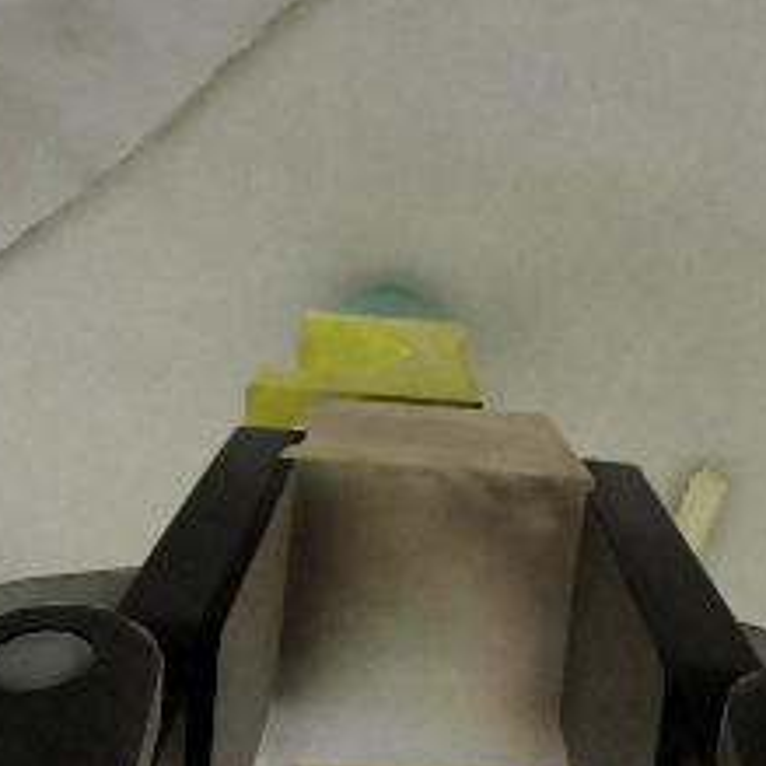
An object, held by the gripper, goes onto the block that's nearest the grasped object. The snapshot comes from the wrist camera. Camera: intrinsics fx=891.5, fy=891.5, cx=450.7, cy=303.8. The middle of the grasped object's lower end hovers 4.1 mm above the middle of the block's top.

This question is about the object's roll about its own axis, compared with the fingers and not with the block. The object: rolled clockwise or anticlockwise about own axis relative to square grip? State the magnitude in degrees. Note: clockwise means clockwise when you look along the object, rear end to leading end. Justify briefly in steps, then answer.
Across its leading end, its midline runs from (303, 512) to (537, 528)
Square in the fingers, that would run from (303, 509) to (537, 530)
So it's rolled about 1° anticlockwise
=> anticlockwise, 1°

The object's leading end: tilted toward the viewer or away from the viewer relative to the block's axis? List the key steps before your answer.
Leading end at (421, 520)
20 mm back along its center line: (423, 585)
If it were straight, that would be at (421, 597)
The difference has a component of 12.6 px toward the viewer
At about 9.58 px/mm, that's 12.6 / 9.58 = 1.3 mm
Its rear end leans asin(1.3 / 20) = 4° that way, so its leading end points away from the viewer
=> away
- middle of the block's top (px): (357, 507)
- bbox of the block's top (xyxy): [232, 383, 485, 625]
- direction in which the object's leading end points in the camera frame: [-0.04, -0.08, 1.00]
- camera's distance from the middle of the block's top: 11.5 cm
